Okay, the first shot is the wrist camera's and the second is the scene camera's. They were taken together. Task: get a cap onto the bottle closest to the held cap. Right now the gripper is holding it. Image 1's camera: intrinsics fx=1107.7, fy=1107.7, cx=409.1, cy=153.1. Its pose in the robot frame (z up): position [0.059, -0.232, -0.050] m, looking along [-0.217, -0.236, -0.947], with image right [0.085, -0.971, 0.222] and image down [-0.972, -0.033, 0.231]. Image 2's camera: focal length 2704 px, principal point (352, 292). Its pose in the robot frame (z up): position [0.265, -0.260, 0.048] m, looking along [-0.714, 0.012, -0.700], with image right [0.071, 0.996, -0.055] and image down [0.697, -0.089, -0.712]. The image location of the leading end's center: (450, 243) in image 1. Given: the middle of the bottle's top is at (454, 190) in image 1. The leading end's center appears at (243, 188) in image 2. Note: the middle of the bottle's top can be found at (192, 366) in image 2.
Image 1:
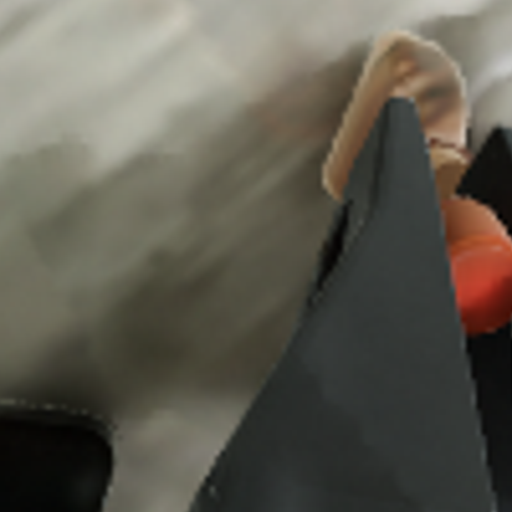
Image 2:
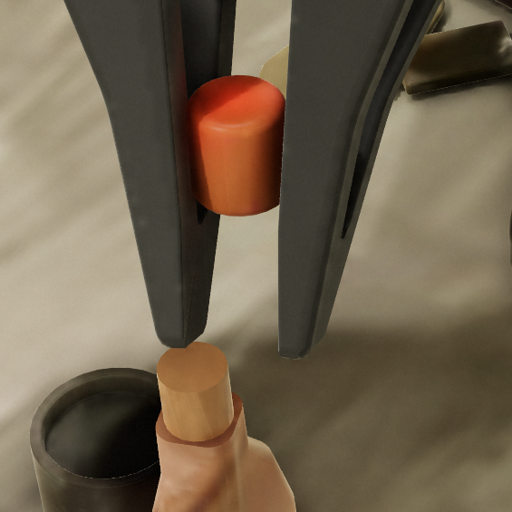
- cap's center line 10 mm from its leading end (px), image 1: (471, 277)
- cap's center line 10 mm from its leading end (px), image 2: (237, 123)
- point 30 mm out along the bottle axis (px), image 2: (168, 197)
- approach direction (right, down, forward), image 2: [0.06, 0.71, 0.70]
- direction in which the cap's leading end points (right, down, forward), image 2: [0.04, 0.76, 0.65]
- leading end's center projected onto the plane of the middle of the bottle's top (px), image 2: (263, 370)
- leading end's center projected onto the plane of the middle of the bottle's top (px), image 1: (394, 176)

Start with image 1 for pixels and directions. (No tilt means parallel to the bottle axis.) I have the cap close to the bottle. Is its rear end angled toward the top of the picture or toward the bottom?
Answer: Bottom

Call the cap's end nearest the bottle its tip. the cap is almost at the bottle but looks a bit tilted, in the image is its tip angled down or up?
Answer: its tip is angled up.

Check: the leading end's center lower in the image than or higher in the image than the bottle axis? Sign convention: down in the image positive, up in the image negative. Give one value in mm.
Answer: -2.7

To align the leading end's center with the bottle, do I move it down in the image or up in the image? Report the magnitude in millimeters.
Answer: 2.7 mm down

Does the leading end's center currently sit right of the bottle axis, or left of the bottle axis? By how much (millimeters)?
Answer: 9.1 mm left

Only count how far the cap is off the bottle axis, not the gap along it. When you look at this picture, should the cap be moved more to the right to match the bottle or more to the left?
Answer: right

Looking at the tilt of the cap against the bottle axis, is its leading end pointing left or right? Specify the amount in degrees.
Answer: 1 degree right

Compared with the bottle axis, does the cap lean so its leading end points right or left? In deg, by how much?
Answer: 1 degree right
